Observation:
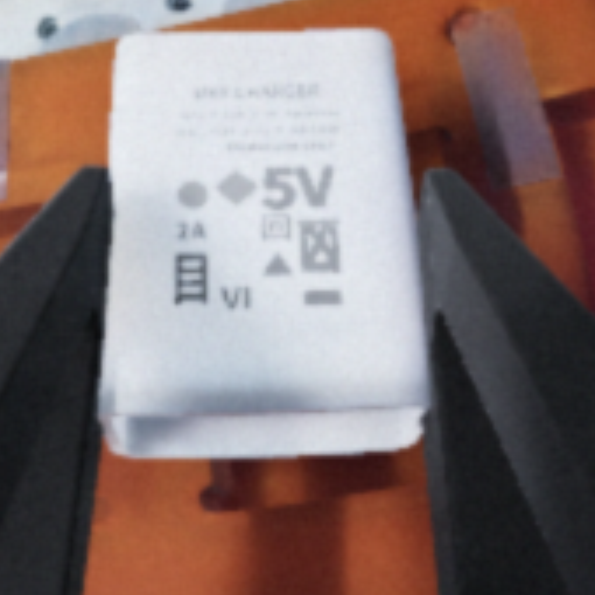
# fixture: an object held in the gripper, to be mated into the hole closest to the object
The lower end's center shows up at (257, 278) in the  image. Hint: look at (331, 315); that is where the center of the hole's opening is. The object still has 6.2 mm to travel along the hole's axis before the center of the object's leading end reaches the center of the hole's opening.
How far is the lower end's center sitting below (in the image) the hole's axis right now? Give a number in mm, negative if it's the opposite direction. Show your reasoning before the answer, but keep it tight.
Lower end at (257, 278), hole at (331, 315)
Gap along the axis ≈ 6.2 mm
Pushed straight in, it lands at (268, 292)
Its miss has a component of 28.3 px up in the image
Scale that way ≈ 7.32 px/mm
Offset = 28.3 / 7.32 = 3.9 mm
=> -3.9
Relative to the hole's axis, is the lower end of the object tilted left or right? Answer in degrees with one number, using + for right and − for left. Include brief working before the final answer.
Lower end at (257, 278)
20 mm back along its center line: (261, 215)
If it were straight, that would be at (213, 223)
The difference has a component of 46.0 px right
At about 9.05 px/mm, that's 46.0 / 9.05 = 5.1 mm
Its rear end leans asin(5.1 / 20) = 15° that way, so its lower end points left
=> -15
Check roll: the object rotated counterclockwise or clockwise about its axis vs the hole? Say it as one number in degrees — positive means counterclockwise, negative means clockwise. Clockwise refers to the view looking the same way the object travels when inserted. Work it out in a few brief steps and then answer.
Across its lower end, its midline runs from (125, 279) to (388, 273)
Matched to the hole, that would run from (125, 288) to (387, 265)
So it's rolled about 4° clockwise
=> -4
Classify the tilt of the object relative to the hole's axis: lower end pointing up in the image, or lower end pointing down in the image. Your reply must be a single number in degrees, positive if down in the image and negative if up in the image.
2
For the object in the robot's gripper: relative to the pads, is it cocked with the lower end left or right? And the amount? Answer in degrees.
0 degrees
